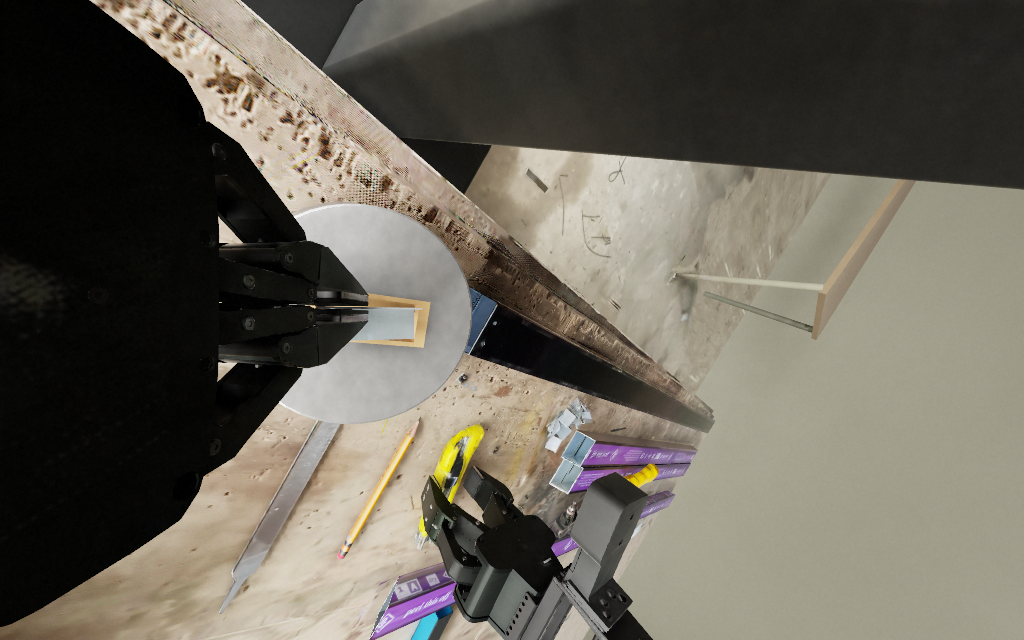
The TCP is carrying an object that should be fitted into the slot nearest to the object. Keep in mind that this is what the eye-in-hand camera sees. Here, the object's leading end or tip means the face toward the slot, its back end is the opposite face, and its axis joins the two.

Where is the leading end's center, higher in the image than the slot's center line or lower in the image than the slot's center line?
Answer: lower
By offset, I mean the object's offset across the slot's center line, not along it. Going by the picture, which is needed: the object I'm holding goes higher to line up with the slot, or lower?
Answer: higher
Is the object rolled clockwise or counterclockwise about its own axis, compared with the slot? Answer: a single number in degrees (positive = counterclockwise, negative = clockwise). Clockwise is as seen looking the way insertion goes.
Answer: 7
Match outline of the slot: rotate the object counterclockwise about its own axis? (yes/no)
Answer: no
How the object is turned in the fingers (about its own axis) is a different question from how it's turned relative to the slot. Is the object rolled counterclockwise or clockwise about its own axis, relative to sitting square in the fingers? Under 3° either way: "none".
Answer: none
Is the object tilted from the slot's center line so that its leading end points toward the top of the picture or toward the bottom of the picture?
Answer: down
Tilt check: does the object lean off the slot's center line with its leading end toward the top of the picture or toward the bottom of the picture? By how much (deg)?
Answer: 7° down
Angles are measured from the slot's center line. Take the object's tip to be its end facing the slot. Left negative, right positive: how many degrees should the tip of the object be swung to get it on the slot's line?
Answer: 3°
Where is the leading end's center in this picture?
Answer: [368, 323]
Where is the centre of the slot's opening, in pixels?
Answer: [369, 318]
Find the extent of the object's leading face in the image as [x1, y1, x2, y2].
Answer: [316, 306, 413, 341]
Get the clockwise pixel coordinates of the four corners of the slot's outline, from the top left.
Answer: [317, 291], [419, 305], [413, 342], [311, 333]
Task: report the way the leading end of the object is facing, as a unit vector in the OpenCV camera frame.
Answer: [-0.50, -0.03, 0.86]
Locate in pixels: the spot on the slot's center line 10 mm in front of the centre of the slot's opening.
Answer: [370, 321]
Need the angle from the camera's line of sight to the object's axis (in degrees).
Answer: 7
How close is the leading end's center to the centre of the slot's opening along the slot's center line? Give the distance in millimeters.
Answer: Unclear when looking along the axis: about 2 to 23 mm. A side view would help.
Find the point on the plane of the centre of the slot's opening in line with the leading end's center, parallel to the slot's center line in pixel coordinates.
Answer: [366, 320]
